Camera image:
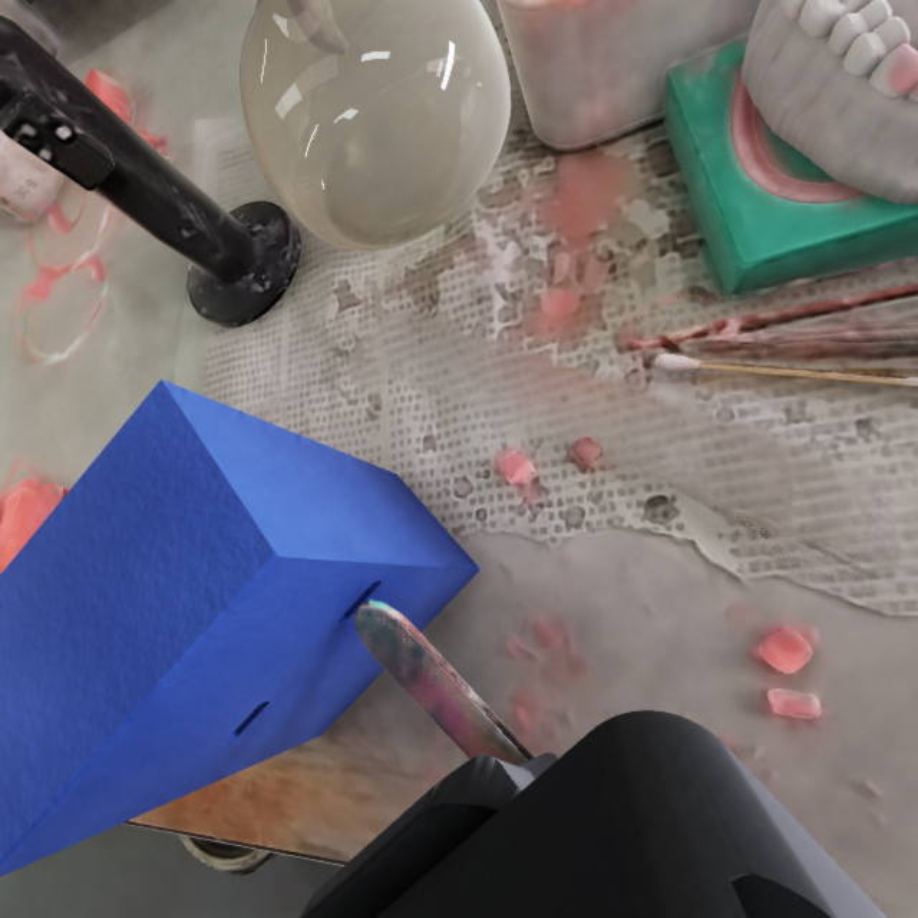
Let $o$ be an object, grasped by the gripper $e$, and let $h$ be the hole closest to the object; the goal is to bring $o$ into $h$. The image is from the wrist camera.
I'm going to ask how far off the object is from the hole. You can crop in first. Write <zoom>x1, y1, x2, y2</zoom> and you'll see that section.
<zoom>200, 500, 520, 820</zoom>
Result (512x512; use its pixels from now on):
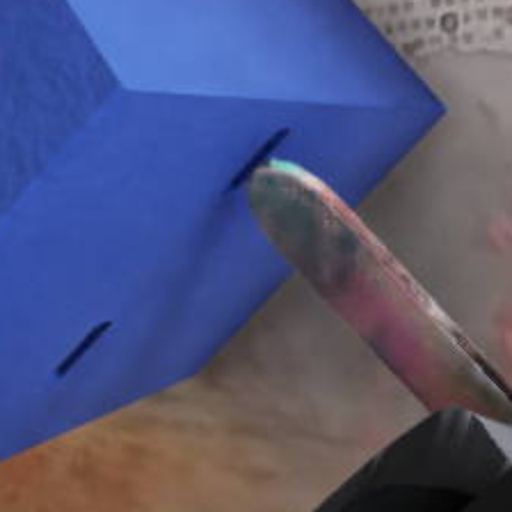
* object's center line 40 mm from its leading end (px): [462, 392]
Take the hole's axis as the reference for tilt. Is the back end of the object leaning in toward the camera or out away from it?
away
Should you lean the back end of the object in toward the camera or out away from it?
toward
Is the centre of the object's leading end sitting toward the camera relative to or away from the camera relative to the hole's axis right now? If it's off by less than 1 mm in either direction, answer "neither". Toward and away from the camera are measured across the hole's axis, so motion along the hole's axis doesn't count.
toward
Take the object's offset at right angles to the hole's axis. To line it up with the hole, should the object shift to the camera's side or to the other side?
the other side
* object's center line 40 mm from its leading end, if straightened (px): [450, 442]
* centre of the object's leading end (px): [255, 167]
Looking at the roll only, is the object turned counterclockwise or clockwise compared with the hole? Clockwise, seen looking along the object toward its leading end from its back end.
counterclockwise
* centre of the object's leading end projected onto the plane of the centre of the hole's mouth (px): [249, 158]
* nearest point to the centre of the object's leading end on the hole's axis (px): [261, 170]
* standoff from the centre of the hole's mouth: 1.6 mm
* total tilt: 22.1 deg
